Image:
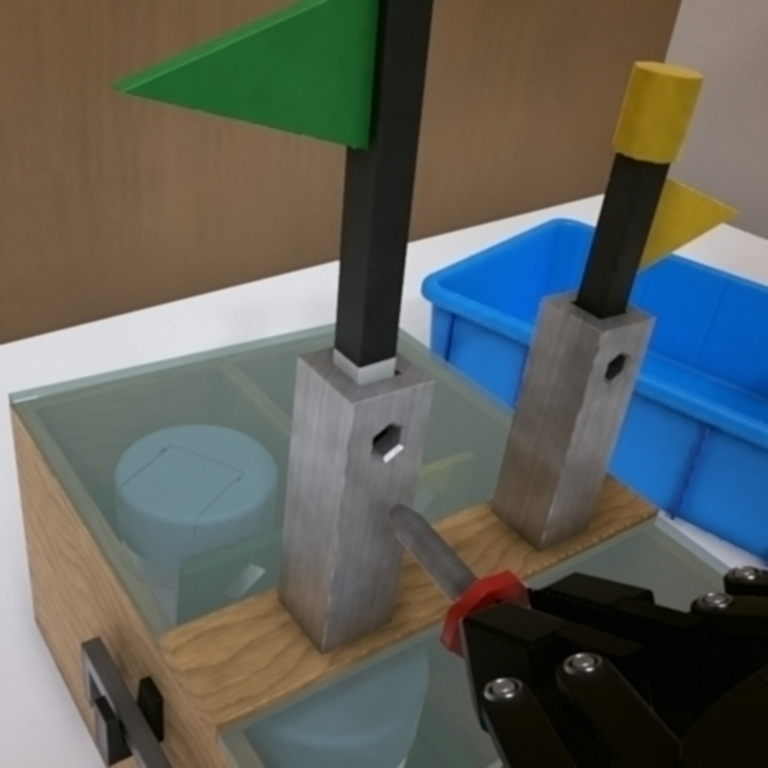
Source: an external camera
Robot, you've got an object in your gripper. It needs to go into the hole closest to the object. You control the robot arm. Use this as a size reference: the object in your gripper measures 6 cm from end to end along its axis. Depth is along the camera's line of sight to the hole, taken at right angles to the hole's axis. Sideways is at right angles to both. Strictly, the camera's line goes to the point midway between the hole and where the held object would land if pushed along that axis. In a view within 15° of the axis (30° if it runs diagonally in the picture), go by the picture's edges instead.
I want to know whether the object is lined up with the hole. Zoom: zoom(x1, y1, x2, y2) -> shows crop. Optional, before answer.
zoom(240, 330, 510, 600)
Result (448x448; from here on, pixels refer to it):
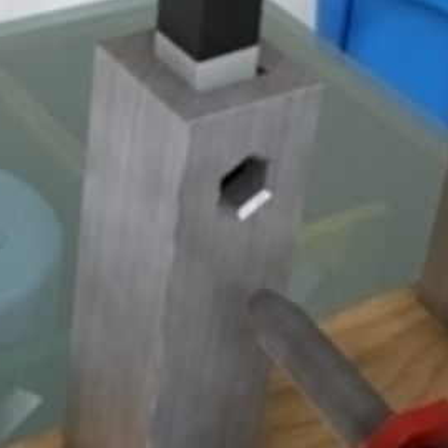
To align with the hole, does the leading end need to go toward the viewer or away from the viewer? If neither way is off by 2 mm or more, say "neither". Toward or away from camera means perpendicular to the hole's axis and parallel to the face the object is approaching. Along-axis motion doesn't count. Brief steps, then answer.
Leading end at (257, 298), hole at (246, 186)
Gap along the axis ≈ 12.9 mm
Pushed straight in, it lands at (193, 235)
Its miss has a component of 5.8 px toward the viewer
Scale that way ≈ 5.19 px/mm
Offset = 5.8 / 5.19 = 1.1 mm
So: neither
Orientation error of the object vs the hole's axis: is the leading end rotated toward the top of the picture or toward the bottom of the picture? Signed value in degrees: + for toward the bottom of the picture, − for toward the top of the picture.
-4
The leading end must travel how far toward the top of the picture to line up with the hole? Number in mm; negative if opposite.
+8.6
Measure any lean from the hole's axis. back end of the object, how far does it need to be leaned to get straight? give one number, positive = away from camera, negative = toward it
+2°
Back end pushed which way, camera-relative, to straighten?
Away from the camera.
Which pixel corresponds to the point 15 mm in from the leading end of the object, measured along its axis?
(333, 385)
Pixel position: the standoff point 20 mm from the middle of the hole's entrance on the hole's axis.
(353, 281)
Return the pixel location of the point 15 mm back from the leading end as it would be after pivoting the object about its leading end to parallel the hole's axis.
(342, 380)
